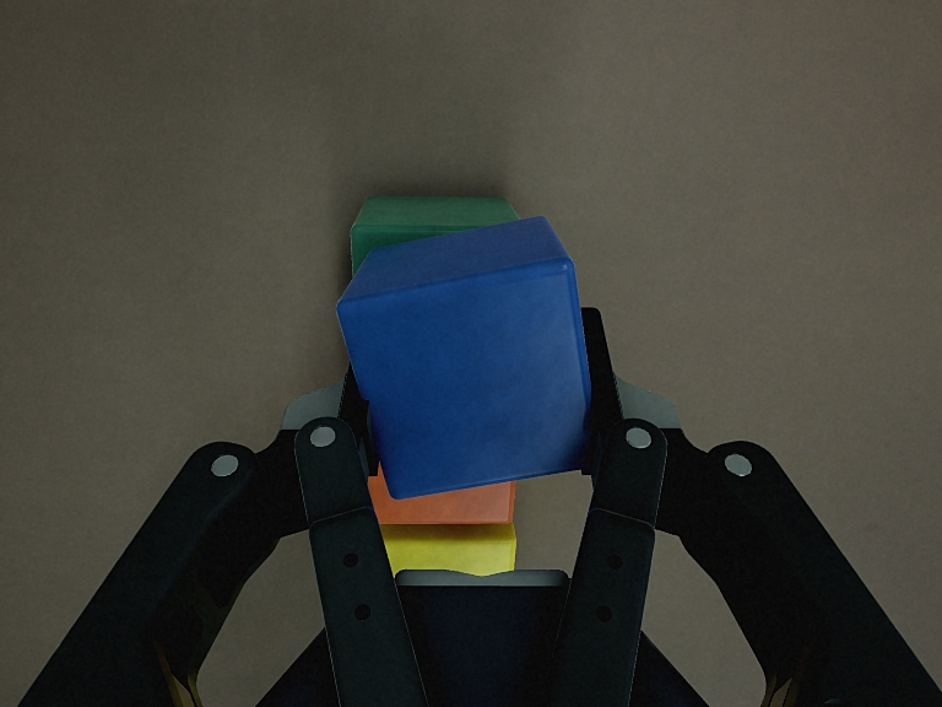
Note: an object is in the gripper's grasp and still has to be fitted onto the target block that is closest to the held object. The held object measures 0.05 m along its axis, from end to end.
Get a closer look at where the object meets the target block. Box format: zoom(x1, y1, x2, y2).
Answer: zoom(220, 100, 660, 540)
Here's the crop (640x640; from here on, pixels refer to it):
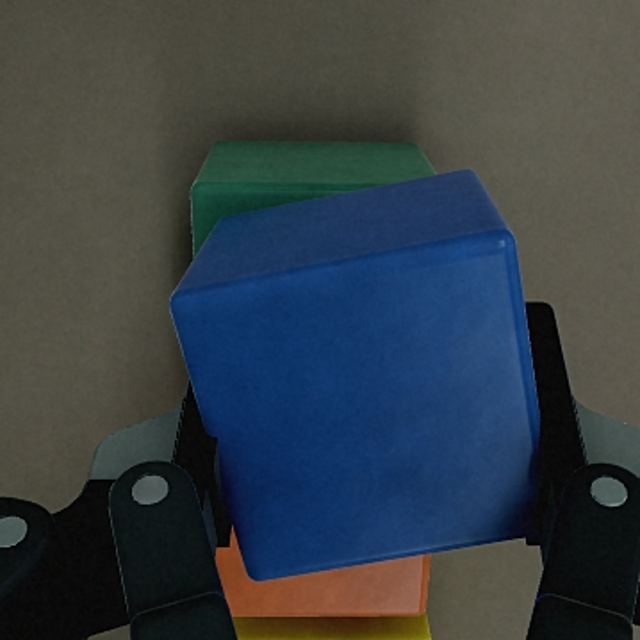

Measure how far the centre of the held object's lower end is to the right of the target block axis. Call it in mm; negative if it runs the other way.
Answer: 9.5

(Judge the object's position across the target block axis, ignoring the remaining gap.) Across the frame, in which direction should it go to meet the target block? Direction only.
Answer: left

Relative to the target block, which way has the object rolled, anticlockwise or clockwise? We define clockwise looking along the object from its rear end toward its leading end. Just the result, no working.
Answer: Anticlockwise

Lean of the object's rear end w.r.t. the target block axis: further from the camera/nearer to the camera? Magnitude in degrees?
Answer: Nearer, 2°

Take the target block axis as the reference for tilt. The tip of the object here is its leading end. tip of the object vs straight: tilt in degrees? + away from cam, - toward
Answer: +2°

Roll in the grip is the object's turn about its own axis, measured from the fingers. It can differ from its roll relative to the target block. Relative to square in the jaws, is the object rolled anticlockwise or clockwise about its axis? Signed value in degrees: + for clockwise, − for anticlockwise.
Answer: -11

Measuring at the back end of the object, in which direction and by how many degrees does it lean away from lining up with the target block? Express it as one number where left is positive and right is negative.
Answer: +3°

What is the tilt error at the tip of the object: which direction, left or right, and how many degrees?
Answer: Right, 3°

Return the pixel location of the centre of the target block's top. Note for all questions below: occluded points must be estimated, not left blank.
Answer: (320,309)

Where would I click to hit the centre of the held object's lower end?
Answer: (369,314)

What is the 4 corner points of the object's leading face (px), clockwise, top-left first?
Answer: (215,216), (474,165), (510,404), (275,445)

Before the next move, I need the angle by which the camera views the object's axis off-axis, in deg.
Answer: 19°

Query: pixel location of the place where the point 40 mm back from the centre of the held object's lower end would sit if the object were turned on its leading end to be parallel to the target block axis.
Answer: (385,401)

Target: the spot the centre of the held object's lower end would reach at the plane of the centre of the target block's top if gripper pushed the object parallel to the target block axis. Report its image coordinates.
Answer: (367,307)

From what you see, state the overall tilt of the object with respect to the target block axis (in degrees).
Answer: 4°
